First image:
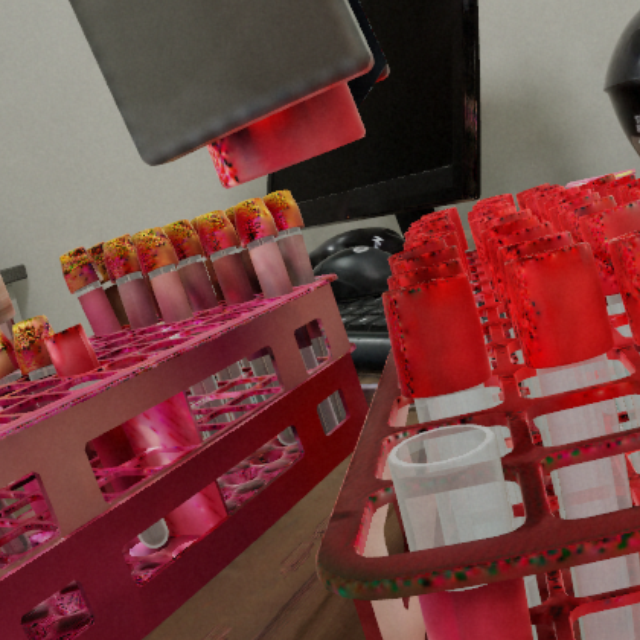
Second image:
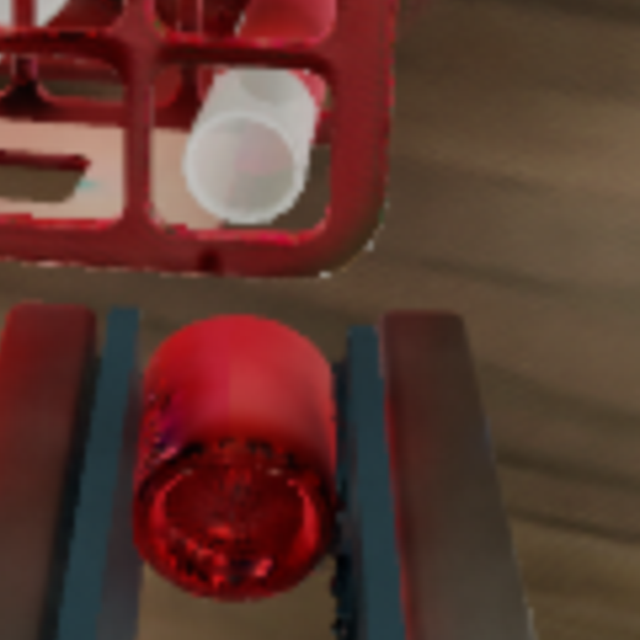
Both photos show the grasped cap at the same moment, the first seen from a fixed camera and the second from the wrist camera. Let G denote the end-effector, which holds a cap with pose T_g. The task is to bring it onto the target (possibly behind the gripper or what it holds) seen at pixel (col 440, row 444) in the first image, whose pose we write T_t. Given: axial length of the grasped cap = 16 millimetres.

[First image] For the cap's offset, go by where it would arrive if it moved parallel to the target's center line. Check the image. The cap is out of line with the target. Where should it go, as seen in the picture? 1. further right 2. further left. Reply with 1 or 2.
1

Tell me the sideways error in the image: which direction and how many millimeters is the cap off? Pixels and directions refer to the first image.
Left, 7 mm

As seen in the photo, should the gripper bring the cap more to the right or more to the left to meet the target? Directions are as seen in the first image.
It should bring it more to the right.

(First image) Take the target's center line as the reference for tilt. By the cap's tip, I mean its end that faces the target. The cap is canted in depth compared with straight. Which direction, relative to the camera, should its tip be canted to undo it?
Toward the camera

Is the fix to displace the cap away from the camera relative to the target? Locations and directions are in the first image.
Yes

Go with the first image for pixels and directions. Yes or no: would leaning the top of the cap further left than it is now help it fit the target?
no

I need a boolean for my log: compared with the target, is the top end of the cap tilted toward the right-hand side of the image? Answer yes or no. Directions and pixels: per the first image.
no

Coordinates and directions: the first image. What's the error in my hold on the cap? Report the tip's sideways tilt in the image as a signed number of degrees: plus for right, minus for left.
6°
